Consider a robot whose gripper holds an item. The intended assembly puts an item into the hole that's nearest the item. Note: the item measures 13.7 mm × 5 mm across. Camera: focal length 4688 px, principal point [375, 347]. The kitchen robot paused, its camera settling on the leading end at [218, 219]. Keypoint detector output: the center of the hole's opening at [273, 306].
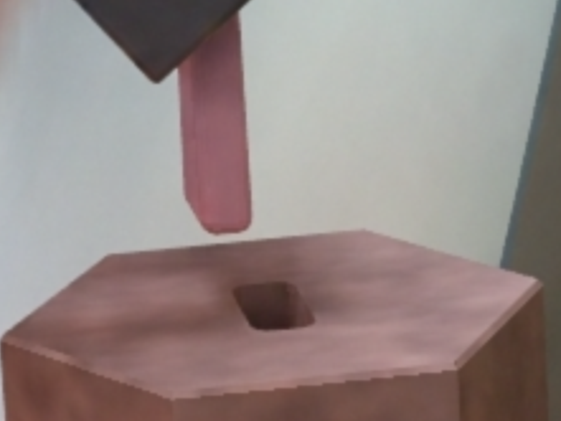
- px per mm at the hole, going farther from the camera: 3.2
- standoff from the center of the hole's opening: 5.6 mm
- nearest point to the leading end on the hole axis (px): [270, 248]
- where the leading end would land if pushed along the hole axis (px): [222, 276]
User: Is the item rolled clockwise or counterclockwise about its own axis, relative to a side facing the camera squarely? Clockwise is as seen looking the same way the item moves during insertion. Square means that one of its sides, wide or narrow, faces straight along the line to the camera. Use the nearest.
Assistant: counterclockwise
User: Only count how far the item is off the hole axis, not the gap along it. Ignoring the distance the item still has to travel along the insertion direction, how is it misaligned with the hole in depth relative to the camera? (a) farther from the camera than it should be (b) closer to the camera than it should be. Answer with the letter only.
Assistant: a
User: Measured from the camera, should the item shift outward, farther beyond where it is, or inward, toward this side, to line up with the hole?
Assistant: Inward
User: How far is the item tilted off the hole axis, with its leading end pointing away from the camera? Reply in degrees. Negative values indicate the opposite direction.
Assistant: -1
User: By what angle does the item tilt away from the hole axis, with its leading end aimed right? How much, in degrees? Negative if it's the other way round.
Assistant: 0
